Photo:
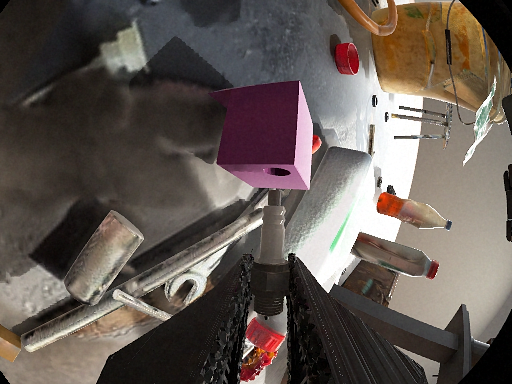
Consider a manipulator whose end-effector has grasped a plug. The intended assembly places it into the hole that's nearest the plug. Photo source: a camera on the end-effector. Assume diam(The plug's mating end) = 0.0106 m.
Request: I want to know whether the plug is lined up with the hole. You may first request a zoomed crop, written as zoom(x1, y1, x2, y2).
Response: zoom(210, 140, 370, 300)
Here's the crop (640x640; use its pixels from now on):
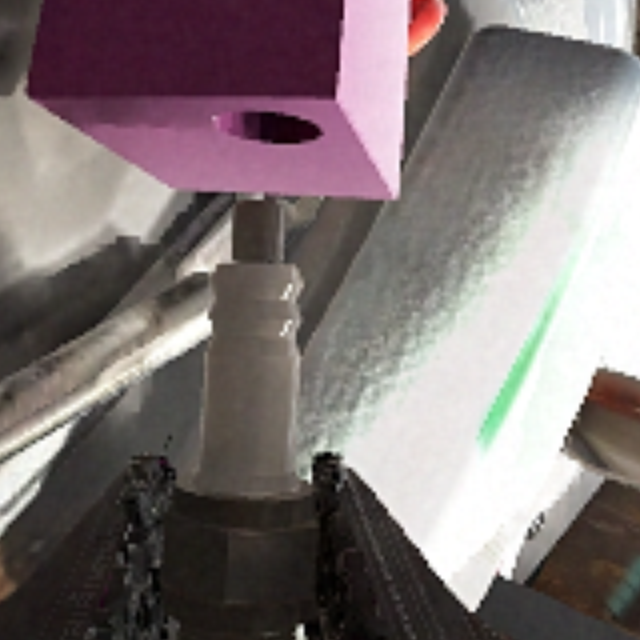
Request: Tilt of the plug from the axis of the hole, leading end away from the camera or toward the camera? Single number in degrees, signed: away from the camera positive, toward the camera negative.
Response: -5
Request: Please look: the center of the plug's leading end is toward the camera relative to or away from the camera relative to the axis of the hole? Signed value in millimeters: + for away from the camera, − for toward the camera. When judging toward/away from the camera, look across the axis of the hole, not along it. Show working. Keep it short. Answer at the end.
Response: Leading end at (259, 202), hole at (267, 128)
Gap along the axis ≈ 7.4 mm
Pushed straight in, it lands at (266, 139)
Its miss has a component of 11.4 px away from the camera
Scale that way ≈ 2.48 px/mm
Offset = 11.4 / 2.48 = 4.6 mm
So: 4.6
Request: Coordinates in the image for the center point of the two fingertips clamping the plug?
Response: (240, 497)
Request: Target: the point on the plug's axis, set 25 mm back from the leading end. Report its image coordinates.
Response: (249, 424)
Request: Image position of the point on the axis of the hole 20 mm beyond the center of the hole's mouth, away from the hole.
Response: (246, 310)
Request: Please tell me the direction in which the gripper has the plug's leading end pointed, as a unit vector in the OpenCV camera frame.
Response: [0.05, -0.99, 0.10]
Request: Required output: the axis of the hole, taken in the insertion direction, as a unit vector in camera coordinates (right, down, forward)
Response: [0.13, -0.97, 0.18]
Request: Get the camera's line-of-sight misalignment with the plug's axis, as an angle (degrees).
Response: 84°
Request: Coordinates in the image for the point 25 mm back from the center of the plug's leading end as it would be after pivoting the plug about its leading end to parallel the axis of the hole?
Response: (232, 424)
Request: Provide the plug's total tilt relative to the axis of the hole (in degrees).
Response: 7°
